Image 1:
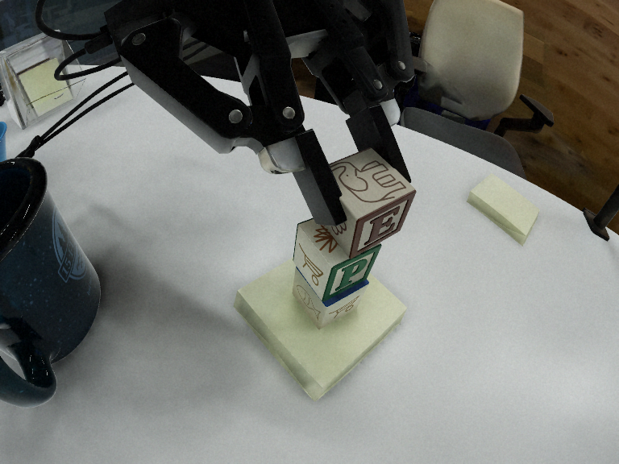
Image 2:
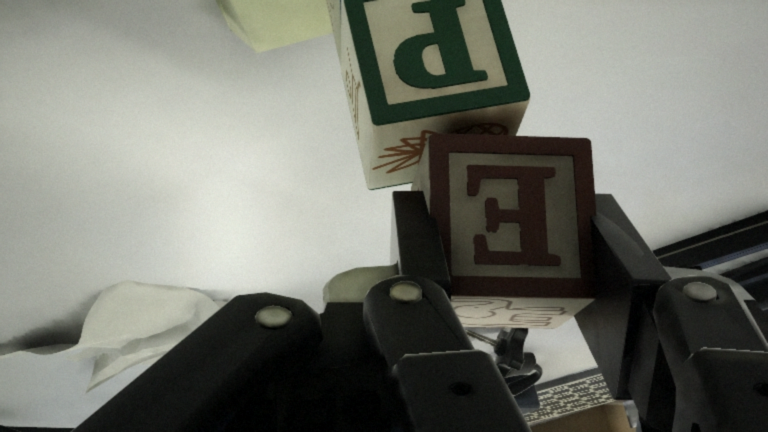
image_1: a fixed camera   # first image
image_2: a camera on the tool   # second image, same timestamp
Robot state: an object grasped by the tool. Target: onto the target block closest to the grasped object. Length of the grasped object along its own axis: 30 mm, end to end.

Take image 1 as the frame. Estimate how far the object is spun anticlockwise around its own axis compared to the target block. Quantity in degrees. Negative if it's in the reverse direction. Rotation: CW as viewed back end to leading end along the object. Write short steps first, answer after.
Across its leading end, its midline runs from (340, 200) to (376, 244)
Matched to the target block, that would run from (339, 200) to (376, 244)
So it's rolled about 2° clockwise
So: -2
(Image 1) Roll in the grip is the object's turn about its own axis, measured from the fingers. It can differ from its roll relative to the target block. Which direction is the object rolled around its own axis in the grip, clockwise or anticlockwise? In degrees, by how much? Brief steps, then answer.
Across its leading end, its midline runs from (340, 200) to (376, 244)
Square in the fingers, that would run from (339, 201) to (377, 244)
So it's rolled about 2° clockwise
So: clockwise, 2°
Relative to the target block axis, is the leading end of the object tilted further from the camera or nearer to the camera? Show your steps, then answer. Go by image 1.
If it were straight, the object would be seen about 48° from end-on
It's seen about 36° from end-on
Its back end leans 48 - 36 = 12° nearer to the camera, so its leading end points further from the camera
So: further
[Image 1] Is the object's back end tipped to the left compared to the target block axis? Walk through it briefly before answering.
Leading end at (357, 221)
20 mm back along its center line: (363, 194)
If it were straight, that would be at (368, 188)
The difference has a component of 3.2 px to the left
At about 2.36 px/mm, that's 3.2 / 2.36 = 1.4 mm
Its back end leans asin(1.4 / 20) = 4° that way, so its leading end points to the right
So: yes
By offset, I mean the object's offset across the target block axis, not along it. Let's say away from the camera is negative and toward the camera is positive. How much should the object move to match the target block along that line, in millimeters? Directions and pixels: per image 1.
+6.3 mm
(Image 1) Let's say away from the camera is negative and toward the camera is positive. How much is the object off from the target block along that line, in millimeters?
-6.3 mm
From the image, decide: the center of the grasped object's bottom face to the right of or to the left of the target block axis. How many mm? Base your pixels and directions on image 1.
right, 6.3 mm
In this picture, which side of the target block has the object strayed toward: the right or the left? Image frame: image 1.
It has strayed toward the right.
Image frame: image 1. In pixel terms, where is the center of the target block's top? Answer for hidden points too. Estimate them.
(340, 233)
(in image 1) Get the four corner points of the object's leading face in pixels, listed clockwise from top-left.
(314, 212), (364, 189), (400, 230), (349, 259)
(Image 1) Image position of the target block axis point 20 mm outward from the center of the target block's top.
(348, 201)
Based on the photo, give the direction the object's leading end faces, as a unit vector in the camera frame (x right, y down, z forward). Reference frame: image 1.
[0.01, 0.54, 0.84]
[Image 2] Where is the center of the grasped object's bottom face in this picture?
(494, 163)
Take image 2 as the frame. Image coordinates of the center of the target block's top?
(444, 148)
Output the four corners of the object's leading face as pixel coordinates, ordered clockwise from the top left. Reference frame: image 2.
(428, 132), (591, 137), (549, 190), (410, 186)
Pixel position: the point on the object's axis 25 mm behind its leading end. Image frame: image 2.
(499, 290)
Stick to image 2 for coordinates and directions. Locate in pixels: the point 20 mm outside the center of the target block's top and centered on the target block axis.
(469, 243)
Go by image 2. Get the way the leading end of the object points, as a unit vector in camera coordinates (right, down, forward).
[0.00, -0.96, 0.30]
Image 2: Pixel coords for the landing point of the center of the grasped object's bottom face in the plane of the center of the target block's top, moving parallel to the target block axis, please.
(488, 141)
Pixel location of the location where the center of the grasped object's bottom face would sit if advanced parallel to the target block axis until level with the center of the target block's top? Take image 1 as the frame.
(355, 228)
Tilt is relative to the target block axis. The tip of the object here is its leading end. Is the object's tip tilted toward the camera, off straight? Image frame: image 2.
Yes.
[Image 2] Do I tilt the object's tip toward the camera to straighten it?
No.
